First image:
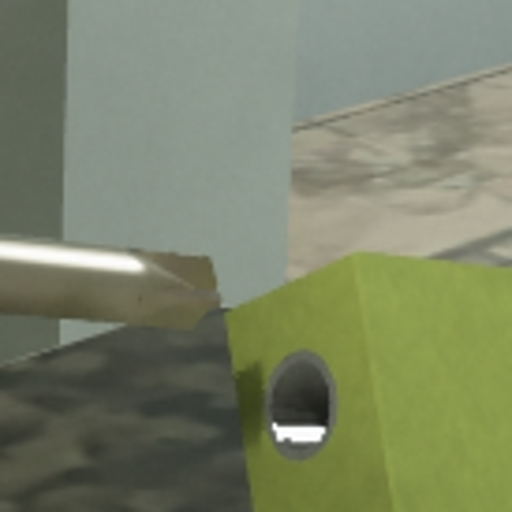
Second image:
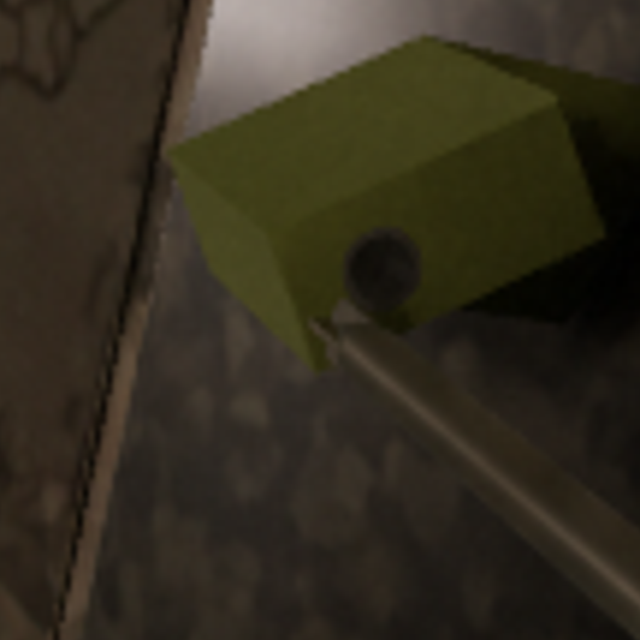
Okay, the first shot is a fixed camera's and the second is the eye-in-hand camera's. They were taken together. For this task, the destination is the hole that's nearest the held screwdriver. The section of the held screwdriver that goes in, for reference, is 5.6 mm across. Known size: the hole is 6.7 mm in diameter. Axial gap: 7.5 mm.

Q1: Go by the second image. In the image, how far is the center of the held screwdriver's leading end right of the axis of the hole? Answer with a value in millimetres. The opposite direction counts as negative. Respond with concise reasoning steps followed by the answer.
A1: Leading end at (332, 323), hole at (382, 269)
Gap along the axis ≈ 7.5 mm
Pushed straight in, it lands at (307, 301)
Its miss has a component of 75.3 px left
Scale that way ≈ 9.67 px/mm
Offset = 75.3 / 9.67 = 7.8 mm
=> -7.8

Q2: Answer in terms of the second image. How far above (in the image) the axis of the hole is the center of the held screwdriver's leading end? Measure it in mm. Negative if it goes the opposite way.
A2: -2.6

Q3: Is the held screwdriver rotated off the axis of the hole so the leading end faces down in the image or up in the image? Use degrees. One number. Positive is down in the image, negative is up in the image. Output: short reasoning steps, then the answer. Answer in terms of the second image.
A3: Leading end at (332, 323)
50 mm back along its center line: (560, 517)
If it were straight, that would be at (558, 523)
The difference has a component of 6.2 px up in the image
At about 13.6 px/mm, that's 6.2 / 13.6 = 0.5 mm
Its rear end leans asin(0.5 / 50) = 1° that way, so its leading end points down in the image
=> +1

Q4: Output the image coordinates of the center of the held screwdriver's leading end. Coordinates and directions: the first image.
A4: (212, 293)

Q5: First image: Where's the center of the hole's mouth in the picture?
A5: (300, 405)

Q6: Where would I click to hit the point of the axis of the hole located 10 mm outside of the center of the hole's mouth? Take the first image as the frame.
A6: (199, 398)

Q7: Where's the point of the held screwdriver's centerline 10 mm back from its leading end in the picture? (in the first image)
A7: (108, 283)

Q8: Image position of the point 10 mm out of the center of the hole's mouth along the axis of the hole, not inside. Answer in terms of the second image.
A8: (419, 297)

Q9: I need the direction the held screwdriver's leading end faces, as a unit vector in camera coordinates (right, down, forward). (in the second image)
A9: [-0.26, -0.03, 0.96]

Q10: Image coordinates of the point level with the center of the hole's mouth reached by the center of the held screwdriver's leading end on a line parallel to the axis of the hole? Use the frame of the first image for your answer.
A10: (287, 301)
